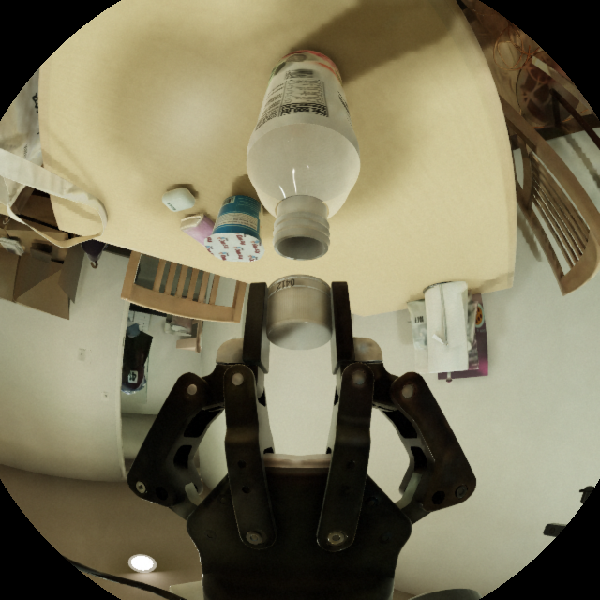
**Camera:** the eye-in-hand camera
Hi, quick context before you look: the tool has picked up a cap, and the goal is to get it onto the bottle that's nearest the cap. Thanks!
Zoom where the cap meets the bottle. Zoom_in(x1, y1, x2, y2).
zoom_in(240, 210, 400, 370)
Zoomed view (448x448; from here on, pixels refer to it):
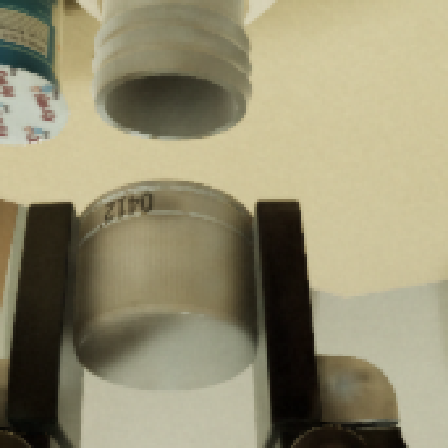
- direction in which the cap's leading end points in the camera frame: [0.00, -0.82, 0.57]
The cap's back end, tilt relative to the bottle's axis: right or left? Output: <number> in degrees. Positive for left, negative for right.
-1
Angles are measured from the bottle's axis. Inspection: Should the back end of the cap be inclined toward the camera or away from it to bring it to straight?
The back end should be inclined 19° away from the camera.
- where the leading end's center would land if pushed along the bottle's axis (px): x=168, y=147
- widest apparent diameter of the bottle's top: 153 px
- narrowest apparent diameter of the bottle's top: 71 px
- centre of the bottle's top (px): x=170, y=108
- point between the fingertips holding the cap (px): x=166, y=231
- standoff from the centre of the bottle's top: 17.5 mm
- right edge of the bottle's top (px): x=247, y=110
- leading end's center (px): x=166, y=238
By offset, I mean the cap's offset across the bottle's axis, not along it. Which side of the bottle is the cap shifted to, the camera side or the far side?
The far side, 15.6 mm.
